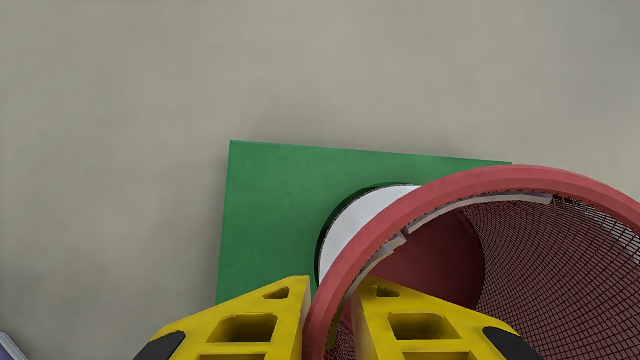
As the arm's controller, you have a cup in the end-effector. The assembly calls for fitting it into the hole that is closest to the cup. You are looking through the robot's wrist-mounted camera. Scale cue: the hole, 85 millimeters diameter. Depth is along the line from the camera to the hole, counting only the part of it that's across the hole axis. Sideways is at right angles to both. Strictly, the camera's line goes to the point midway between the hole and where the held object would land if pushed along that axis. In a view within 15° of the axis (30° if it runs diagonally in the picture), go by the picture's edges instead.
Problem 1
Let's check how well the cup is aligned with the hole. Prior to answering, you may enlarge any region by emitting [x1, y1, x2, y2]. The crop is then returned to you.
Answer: [260, 80, 540, 360]
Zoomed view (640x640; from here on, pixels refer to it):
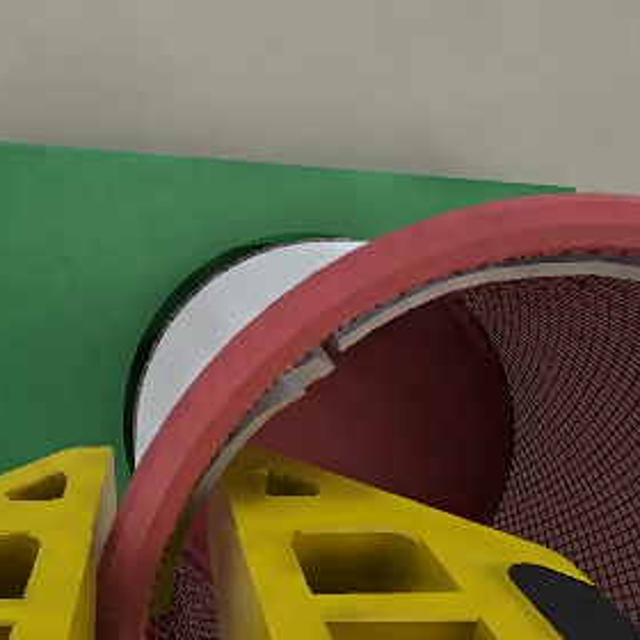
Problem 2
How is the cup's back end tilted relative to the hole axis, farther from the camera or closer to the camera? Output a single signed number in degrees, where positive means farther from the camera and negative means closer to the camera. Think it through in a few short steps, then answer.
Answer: Leading end at (324, 429)
30 mm back along its center line: (367, 473)
If it were straight, that would be at (380, 452)
The difference has a component of 5.0 px closer to the camera
At about 5.67 px/mm, that's 5.0 / 5.67 = 0.9 mm
Its back end leans asin(0.9 / 30) = 2° that way, so its leading end points farther from the camera
So: -2
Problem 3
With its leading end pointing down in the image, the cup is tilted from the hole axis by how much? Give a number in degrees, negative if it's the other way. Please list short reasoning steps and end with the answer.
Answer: Leading end at (324, 429)
30 mm back along its center line: (367, 473)
If it were straight, that would be at (380, 452)
The difference has a component of 24.6 px down in the image
At about 5.87 px/mm, that's 24.6 / 5.87 = 4.2 mm
Its back end leans asin(4.2 / 30) = 8° that way, so its leading end points up in the image
So: -8
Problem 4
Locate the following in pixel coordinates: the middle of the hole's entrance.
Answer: (310, 420)
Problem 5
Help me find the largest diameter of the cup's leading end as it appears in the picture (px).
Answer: 381 px
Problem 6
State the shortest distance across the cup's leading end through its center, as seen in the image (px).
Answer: 375 px
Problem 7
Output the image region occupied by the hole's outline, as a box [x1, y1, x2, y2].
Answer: [124, 233, 489, 616]
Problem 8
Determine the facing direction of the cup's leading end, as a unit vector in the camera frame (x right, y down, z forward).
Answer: [-0.02, -0.01, 1.00]
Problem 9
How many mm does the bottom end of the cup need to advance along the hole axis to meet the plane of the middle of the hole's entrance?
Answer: 13.5 mm
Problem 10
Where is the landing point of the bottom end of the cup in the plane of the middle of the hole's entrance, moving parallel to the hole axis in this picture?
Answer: (304, 421)
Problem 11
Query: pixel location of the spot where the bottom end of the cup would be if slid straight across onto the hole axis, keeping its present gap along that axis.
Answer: (330, 428)
